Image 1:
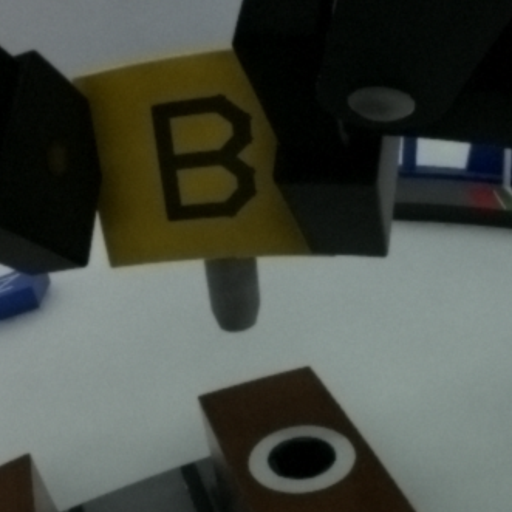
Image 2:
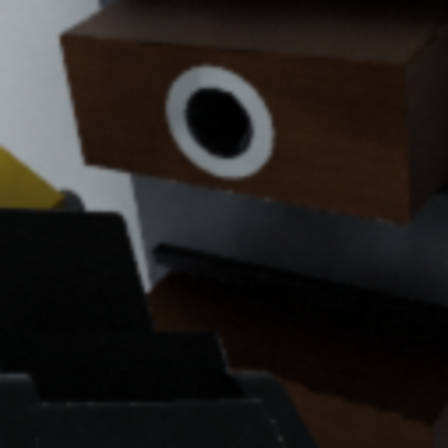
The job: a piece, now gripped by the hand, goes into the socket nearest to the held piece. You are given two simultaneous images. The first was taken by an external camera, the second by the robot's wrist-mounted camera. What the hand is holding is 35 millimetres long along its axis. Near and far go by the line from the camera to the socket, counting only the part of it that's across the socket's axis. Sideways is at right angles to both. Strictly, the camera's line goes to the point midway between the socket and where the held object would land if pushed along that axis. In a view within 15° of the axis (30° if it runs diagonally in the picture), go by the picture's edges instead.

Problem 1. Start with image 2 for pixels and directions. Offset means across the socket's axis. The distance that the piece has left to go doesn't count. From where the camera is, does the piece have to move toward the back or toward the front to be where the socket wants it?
front

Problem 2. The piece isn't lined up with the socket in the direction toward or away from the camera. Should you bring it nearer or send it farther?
Nearer
